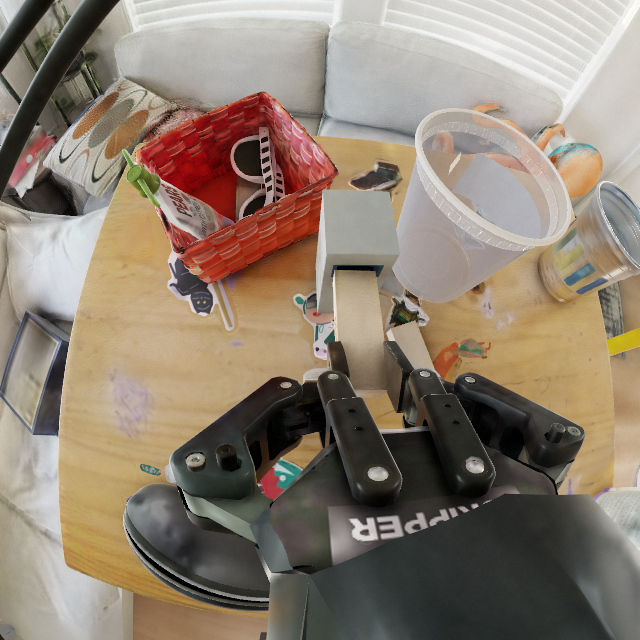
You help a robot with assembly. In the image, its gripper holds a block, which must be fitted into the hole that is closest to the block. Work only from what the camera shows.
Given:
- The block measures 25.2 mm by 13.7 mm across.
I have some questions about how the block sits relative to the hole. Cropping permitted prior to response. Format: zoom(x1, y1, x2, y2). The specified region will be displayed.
zoom(240, 220, 470, 450)
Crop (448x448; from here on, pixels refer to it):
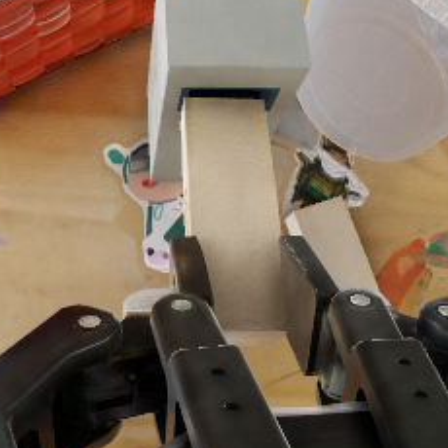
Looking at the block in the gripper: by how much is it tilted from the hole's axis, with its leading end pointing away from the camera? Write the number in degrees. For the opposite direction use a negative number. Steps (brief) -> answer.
If it were straight, the block would be seen about 66° from end-on
It's seen about 53° from end-on
Its back end leans 66 - 53 = 13° towards the camera, so its leading end points away from the camera
Final answer: +13
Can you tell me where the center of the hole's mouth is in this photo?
(227, 99)
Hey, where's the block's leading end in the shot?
(221, 110)
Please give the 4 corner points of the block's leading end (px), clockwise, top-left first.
(183, 96), (264, 98), (256, 124), (180, 122)
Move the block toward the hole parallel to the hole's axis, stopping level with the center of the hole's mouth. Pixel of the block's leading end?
(220, 100)
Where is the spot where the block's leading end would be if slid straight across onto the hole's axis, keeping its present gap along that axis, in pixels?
(228, 110)
